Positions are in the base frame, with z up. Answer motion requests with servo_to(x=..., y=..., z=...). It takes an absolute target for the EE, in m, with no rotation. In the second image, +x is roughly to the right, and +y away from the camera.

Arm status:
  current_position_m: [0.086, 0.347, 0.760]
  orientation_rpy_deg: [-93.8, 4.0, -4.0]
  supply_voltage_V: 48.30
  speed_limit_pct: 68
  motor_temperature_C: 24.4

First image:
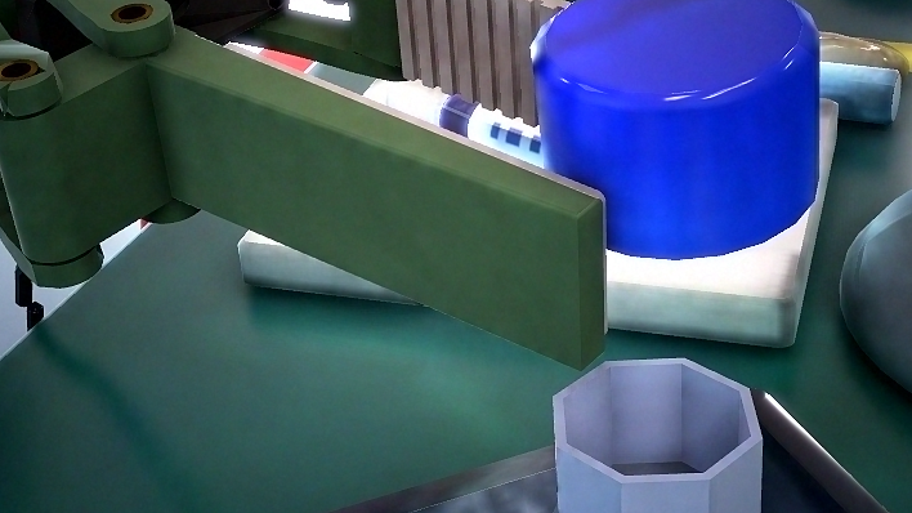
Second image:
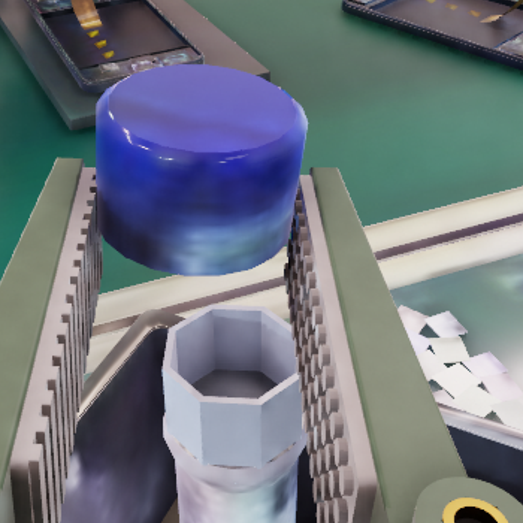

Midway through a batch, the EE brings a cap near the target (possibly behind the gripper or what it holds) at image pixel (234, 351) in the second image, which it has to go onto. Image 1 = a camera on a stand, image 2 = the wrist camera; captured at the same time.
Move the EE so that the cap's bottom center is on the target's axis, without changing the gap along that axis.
servo_to(x=0.093, y=0.347, z=0.760)
